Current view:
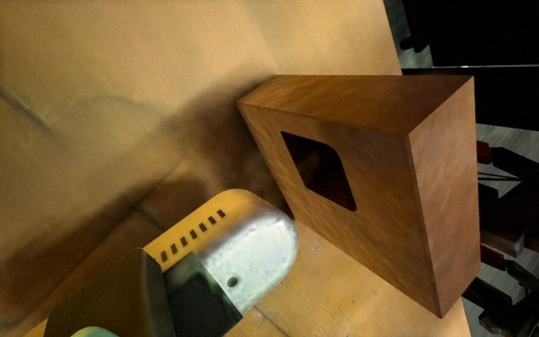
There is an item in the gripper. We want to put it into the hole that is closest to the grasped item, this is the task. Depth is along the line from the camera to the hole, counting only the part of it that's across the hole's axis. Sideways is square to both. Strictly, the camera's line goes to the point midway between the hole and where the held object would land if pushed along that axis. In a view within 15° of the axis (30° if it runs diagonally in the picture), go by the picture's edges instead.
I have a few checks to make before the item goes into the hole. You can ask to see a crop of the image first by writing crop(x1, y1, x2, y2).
crop(130, 47, 420, 337)
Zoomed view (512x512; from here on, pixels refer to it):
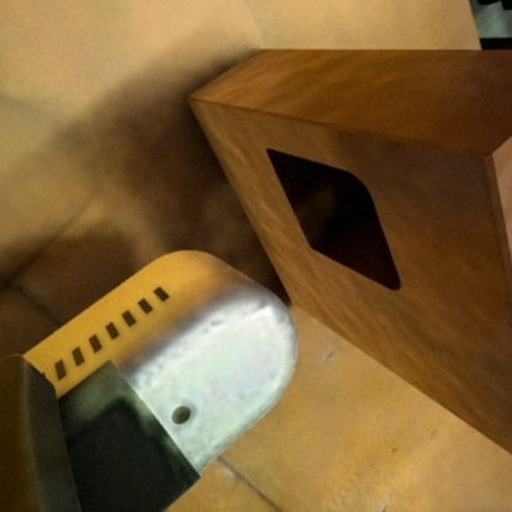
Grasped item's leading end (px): x=259, y=290
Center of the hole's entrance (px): x=331, y=218
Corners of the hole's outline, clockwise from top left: x=263, y=146, x=364, y=175, x=406, y=298, x=310, y=248
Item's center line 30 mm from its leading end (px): x=110, y=411
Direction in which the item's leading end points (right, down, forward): [0.77, -0.57, 0.28]
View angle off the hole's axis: 66°
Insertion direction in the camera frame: [0.76, -0.59, 0.29]
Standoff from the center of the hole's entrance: 18 mm
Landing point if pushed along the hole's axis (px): x=334, y=228
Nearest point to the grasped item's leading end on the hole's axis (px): x=255, y=282

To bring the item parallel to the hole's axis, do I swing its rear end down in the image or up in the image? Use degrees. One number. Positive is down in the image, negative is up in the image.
+1

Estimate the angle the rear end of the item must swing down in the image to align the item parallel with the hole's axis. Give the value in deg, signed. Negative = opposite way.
+1

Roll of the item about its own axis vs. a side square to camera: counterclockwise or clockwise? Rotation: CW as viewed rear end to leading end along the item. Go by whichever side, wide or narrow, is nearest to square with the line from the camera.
Clockwise

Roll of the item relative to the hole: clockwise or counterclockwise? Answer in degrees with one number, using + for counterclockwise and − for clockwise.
+8

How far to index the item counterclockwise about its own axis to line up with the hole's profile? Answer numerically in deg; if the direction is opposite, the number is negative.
-8

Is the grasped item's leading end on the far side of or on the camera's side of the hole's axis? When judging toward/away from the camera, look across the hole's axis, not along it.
Far side

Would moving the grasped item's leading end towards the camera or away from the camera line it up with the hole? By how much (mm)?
Towards, 2 mm
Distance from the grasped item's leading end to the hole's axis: 2 mm
